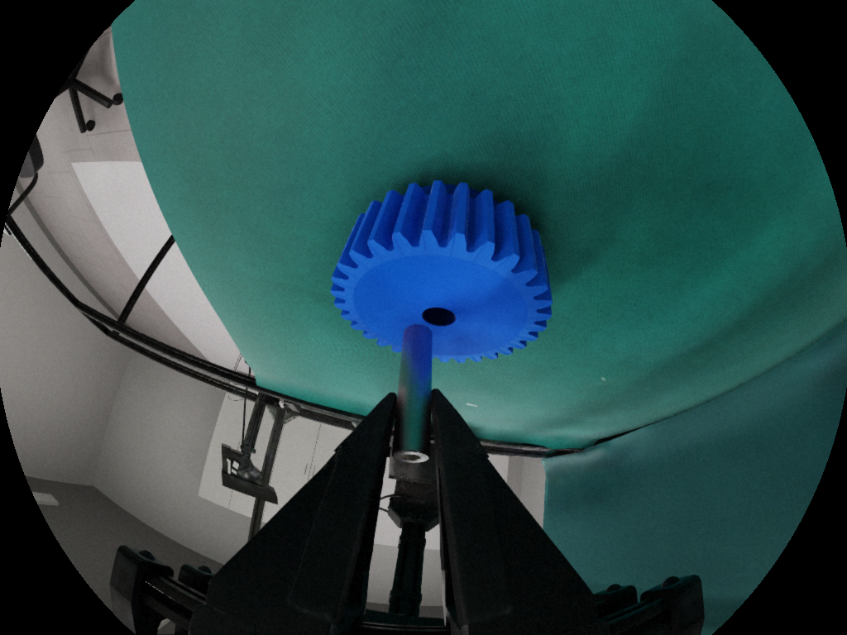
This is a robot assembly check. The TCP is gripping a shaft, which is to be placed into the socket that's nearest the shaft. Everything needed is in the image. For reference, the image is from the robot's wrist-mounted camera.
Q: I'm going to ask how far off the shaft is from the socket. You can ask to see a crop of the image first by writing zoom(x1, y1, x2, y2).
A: zoom(360, 290, 520, 450)
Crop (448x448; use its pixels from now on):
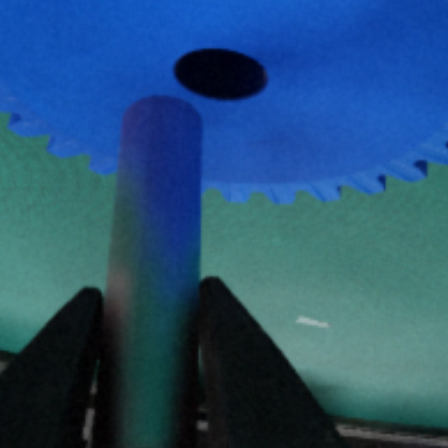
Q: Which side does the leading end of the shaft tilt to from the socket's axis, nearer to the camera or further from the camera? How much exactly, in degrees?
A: Further, 14.1 deg
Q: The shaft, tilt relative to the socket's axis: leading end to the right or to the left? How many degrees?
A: Left, 5.2 deg
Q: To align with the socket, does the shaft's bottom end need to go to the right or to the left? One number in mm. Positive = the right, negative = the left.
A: 7.8
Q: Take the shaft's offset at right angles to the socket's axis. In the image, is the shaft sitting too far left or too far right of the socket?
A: Left
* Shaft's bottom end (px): [162, 122]
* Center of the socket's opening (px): [220, 76]
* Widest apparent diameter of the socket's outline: 89 px
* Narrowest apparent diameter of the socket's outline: 48 px
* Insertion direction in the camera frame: [0.14, -0.84, 0.53]
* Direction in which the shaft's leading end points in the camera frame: [0.03, -0.70, 0.72]
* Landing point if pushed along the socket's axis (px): [171, 68]
